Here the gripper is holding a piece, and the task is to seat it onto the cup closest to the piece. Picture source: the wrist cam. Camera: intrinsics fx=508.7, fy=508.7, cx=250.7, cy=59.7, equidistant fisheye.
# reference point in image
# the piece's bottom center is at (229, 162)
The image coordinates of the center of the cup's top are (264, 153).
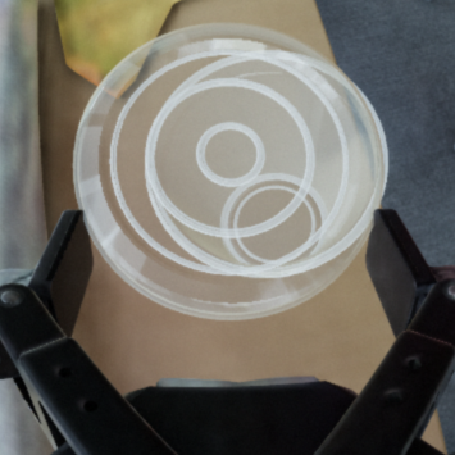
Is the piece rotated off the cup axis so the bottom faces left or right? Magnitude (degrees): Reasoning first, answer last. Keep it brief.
Bottom at (229, 162)
10 mm back along its center line: (231, 151)
If it were straight, that would be at (225, 150)
The difference has a component of 5.4 px right
At about 3.42 px/mm, that's 5.4 / 3.42 = 1.6 mm
Its top leans asin(1.6 / 10) = 9° that way, so its bottom points left
Answer: left, 9 deg
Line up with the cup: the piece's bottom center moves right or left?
right
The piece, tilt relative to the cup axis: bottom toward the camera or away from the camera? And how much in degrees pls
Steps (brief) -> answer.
If it were straight, the piece would be seen about 21° from end-on
It's seen about 19° from end-on
Its top leans 21 - 19 = 2° toward the camera, so its bottom points away from the camera
Answer: away, 2 deg
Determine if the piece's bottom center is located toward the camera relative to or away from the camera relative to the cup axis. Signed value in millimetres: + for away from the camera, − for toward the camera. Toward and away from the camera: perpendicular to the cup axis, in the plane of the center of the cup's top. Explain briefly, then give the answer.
Bottom at (229, 162), cup at (264, 153)
Gap along the axis ≈ 30.6 mm
Pushed straight on, it lands at (239, 190)
Its miss has a component of 29.9 px toward the camera
Scale that way ≈ 2.54 px/mm
Offset = 29.9 / 2.54 = 11.8 mm
Answer: -11.8
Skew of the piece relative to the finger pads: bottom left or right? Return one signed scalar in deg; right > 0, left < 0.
-2
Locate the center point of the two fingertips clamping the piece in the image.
(229, 217)
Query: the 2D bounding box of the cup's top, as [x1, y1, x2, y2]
[144, 49, 386, 276]
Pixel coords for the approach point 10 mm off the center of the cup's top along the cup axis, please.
(263, 143)
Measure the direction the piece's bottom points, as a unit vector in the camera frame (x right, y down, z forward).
[-0.09, 0.50, 0.86]
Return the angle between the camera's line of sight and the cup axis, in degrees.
21 deg
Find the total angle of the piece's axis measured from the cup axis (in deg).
10 deg
